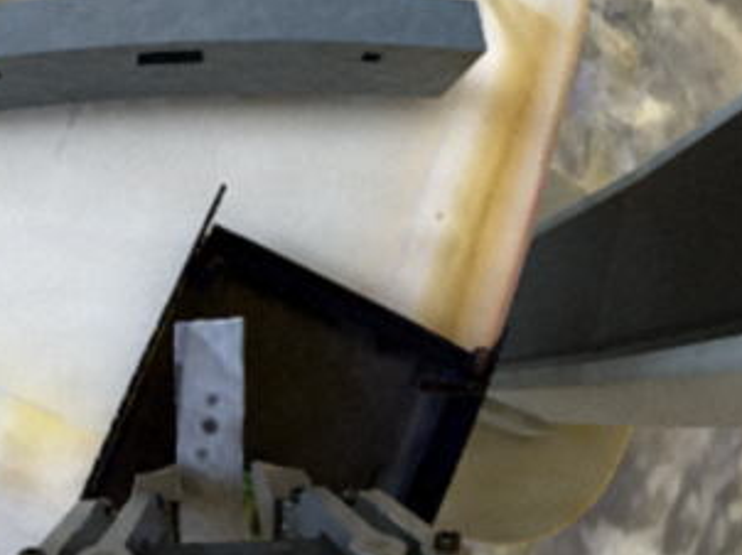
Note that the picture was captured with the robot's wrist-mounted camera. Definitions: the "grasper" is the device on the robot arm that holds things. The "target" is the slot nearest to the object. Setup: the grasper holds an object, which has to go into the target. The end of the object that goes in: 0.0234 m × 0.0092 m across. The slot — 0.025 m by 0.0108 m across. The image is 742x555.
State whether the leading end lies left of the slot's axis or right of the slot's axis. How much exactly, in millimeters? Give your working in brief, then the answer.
Leading end at x=209, y=319, slot at x=170, y=57
Gap along the axis ≈ 100.1 mm
Pushed straight in, it lands at x=192, y=49
Its miss has a component of 23.1 px right
Scale that way ≈ 2.72 px/mm
Offset = 23.1 / 2.72 = 8.5 mm
Final answer: 8.5 mm right

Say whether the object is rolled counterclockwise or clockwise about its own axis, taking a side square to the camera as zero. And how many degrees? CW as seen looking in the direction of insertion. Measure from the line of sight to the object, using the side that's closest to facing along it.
3° clockwise

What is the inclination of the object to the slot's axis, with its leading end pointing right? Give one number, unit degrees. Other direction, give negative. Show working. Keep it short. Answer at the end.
Leading end at x=209, y=319
50 mm back along its center line: x=215, y=465
If it were straight, that would be at x=217, y=468
The difference has a component of 2.2 px left
At about 2.94 px/mm, that's 2.2 / 2.94 = 0.7 mm
Its rear end leans asin(0.7 / 50) = 1° that way, so its leading end points right
Final answer: 1

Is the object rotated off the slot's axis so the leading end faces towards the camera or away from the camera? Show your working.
If it were straight, the object would be seen about 86° from end-on
It's seen about 91° from end-on
Its rear end leans 91 - 86 = 5° away from the camera, so its leading end points towards the camera
Final answer: towards

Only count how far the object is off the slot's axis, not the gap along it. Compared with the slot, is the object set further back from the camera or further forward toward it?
Further forward

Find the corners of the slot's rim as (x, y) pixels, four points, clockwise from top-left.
x=135, y=52, x=204, y=49, x=202, y=62, x=137, y=65
